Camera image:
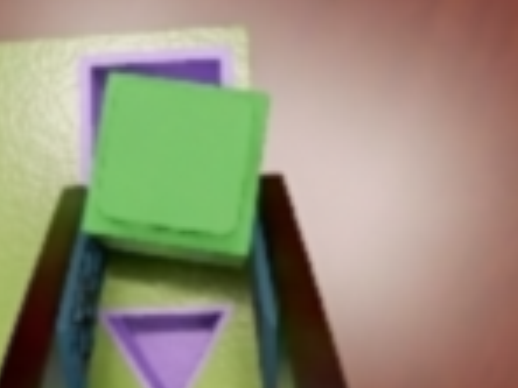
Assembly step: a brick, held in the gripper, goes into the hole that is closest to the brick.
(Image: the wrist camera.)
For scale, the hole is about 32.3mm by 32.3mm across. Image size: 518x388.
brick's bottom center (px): (185, 191)
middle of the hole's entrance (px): (157, 125)
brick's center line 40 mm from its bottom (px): (176, 159)
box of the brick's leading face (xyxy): [108, 118, 260, 267]
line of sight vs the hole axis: 13°
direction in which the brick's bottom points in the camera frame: [0.08, 0.13, 0.99]
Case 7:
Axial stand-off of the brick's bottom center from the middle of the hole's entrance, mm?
Unclear from nearly end-on: probably 0 to 13 mm. A look from the side would help.
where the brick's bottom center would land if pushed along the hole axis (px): (185, 192)
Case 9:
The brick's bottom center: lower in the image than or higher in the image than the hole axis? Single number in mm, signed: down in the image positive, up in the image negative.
+17
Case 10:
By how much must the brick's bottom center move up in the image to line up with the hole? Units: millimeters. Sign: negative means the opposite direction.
+17
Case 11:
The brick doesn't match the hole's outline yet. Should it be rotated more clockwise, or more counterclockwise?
It should be rotated more counterclockwise.
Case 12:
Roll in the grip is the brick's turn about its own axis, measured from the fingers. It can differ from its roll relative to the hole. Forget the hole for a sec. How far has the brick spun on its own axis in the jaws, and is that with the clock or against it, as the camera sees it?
12 degrees with the clock
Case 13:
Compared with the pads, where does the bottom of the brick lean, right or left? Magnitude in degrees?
0°
